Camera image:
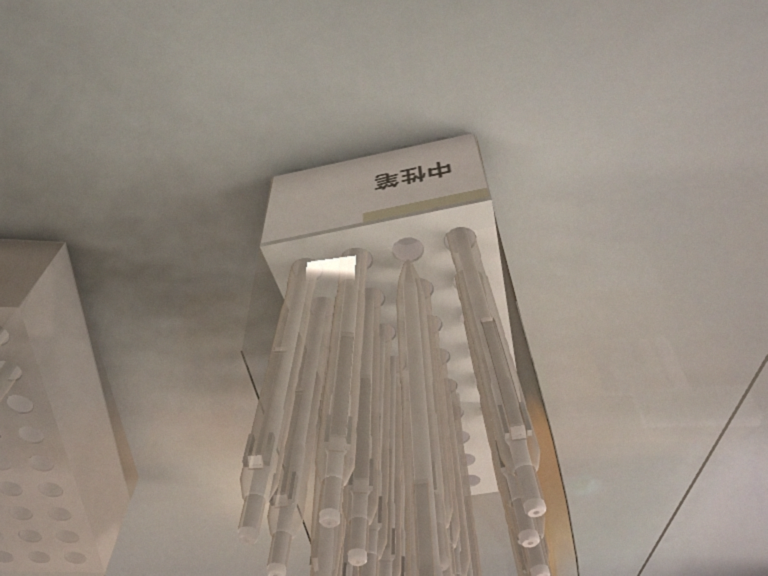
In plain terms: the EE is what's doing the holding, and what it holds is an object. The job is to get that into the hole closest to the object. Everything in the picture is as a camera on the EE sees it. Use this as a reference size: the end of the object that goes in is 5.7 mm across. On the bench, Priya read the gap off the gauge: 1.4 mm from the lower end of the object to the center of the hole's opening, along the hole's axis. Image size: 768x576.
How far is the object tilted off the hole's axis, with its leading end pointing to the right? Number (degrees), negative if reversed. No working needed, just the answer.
0
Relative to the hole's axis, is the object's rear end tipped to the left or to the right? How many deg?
0°
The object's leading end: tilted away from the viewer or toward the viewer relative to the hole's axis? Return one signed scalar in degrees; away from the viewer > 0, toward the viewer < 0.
-1
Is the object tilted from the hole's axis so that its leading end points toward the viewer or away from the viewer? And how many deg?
Toward, 1°
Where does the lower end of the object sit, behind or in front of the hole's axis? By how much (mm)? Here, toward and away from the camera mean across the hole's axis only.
Behind, 2.7 mm
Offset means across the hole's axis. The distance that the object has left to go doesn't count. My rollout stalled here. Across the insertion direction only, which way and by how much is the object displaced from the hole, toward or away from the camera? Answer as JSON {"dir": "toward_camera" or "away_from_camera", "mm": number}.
{"dir": "away_from_camera", "mm": 2.7}
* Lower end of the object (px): (407, 259)
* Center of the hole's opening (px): (407, 250)
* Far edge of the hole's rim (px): (408, 261)
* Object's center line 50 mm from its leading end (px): (416, 379)
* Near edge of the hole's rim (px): (407, 238)
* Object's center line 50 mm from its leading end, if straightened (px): (417, 377)
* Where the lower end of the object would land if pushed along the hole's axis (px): (407, 256)
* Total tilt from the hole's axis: 1°
